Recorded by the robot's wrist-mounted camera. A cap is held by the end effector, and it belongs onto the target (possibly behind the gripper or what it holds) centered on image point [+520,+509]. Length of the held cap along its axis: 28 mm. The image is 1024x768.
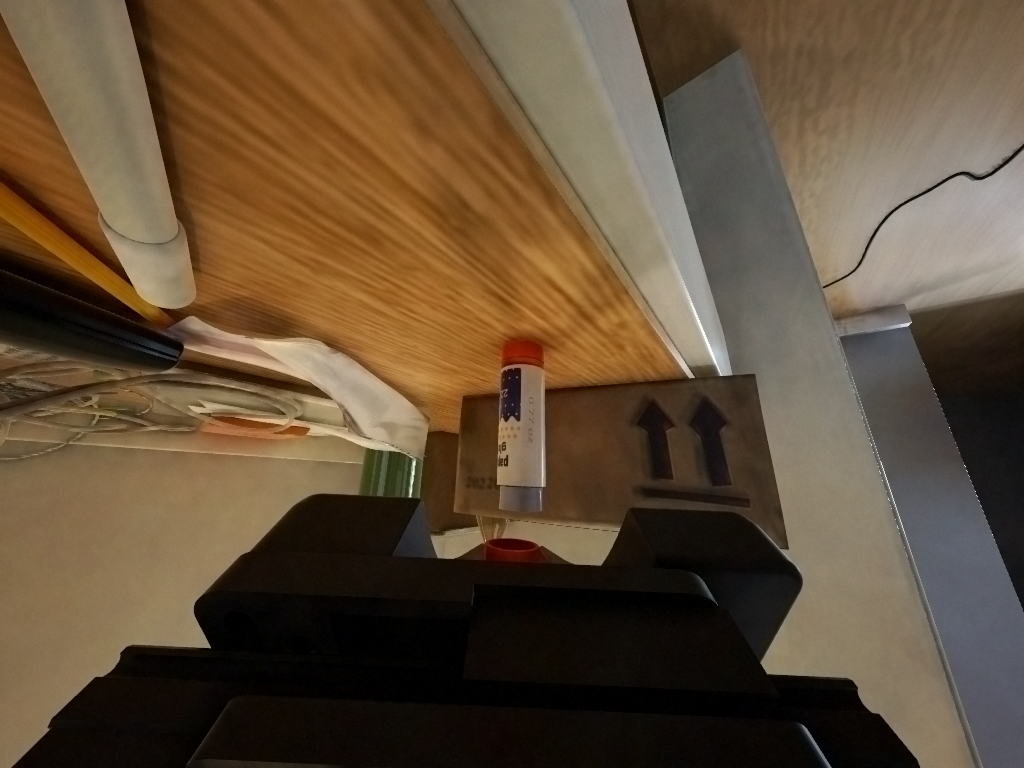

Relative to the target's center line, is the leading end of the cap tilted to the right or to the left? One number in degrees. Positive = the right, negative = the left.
1
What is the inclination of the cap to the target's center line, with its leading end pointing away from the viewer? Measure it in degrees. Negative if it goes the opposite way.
-1
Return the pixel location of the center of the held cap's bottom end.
(512, 544)
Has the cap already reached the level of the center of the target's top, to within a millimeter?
No
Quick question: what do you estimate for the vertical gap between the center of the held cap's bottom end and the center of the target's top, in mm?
16.0 mm
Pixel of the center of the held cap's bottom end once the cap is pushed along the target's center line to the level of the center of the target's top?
(513, 509)
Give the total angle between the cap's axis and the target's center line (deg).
2°
